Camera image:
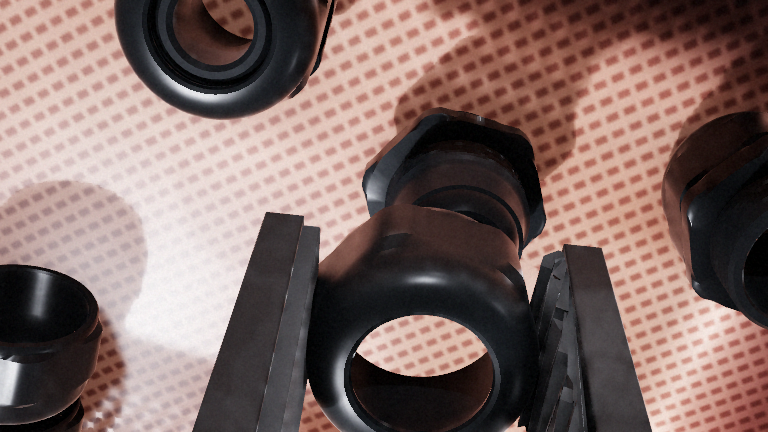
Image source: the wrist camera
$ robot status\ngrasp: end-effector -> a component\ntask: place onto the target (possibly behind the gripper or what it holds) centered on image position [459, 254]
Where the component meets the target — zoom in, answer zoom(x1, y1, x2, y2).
zoom(190, 122, 500, 432)
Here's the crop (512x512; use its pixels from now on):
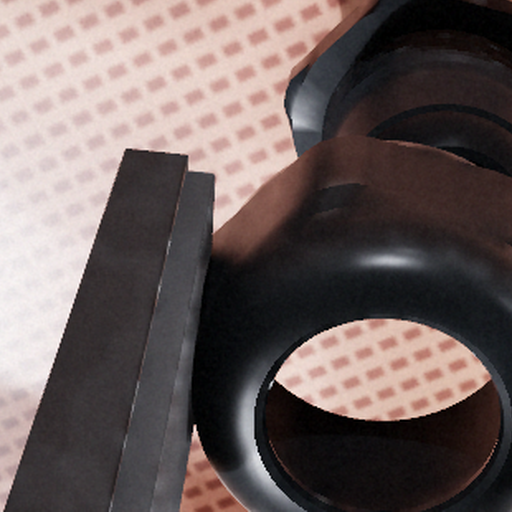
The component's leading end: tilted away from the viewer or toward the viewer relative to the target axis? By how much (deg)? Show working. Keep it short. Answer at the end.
If it were straight, the component would be seen about 31° from end-on
It's seen about 29° from end-on
Its tail end leans 31 - 29 = 2° toward the viewer, so its leading end points away from the viewer
Final answer: 2 deg away
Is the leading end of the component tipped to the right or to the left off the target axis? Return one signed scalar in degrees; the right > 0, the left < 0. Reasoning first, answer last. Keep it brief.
Leading end at [381, 293]
20 mm back along its center line: [382, 390]
If it were straight, that would be at [382, 396]
The difference has a component of 0.6 px to the right
At about 10.0 px/mm, that's 0.6 / 10.0 = 0.1 mm
Its tail end leans asin(0.1 / 20) = 0° that way
Final answer: 0
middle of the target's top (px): [445, 218]
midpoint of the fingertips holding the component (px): [386, 286]
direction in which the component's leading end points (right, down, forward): [0.04, -0.39, 0.92]
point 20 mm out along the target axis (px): [452, 301]
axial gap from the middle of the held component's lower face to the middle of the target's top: 18.4 mm
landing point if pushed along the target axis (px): [381, 218]
